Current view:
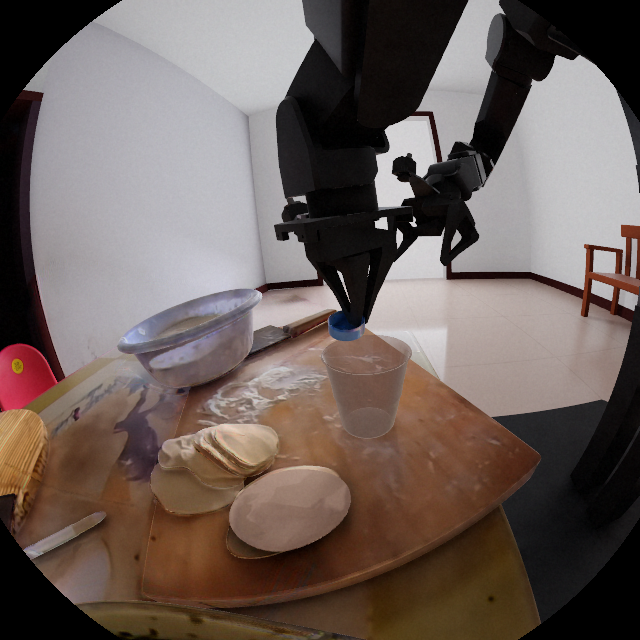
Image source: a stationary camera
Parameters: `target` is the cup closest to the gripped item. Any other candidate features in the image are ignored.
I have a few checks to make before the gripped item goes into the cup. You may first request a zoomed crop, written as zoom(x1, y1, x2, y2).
zoom(250, 260, 470, 480)
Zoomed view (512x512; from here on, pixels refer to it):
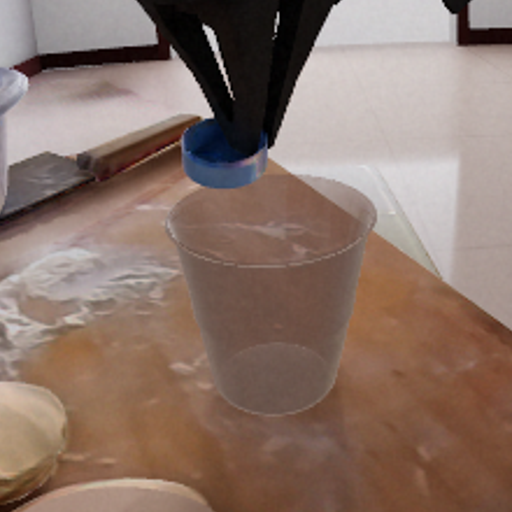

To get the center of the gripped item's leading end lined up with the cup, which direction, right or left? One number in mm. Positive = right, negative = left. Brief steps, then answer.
Lower end at (225, 164), cup at (270, 212)
Gap along the axis ≈ 6.8 mm
Pushed straight in, it lands at (226, 180)
Its miss has a component of 41.9 px left
Scale that way ≈ 2.67 px/mm
Offset = 41.9 / 2.67 = 15.7 mm
Final answer: 15.7

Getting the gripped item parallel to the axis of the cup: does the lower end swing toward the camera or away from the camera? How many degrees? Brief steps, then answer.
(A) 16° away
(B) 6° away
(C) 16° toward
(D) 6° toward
If it were straight, the gripped item would be seen about 70° from end-on
It's seen about 54° from end-on
Its top leans 70 - 54 = 16° toward the camera, so its lower end points away from the camera
Final answer: C

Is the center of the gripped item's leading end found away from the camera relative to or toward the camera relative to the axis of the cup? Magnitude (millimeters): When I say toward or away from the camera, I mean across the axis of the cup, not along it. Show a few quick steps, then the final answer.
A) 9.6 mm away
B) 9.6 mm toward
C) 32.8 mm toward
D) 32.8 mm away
Lower end at (225, 164), cup at (270, 212)
Gap along the axis ≈ 6.8 mm
Pushed straight in, it lands at (226, 180)
Its miss has a component of 34.4 px away from the camera
Scale that way ≈ 1.05 px/mm
Offset = 34.4 / 1.05 = 32.8 mm
Final answer: D

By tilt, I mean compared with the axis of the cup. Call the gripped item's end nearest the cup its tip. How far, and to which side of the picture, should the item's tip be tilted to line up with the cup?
3° to the right

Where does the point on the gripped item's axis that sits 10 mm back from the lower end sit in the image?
(224, 143)

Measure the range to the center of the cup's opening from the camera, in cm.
21.1 cm

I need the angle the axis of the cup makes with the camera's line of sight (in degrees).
65°

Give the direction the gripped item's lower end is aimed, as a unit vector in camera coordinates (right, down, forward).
[0.09, 0.84, 0.54]

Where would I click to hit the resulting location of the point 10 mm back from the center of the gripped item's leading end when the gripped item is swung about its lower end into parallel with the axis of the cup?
(223, 140)
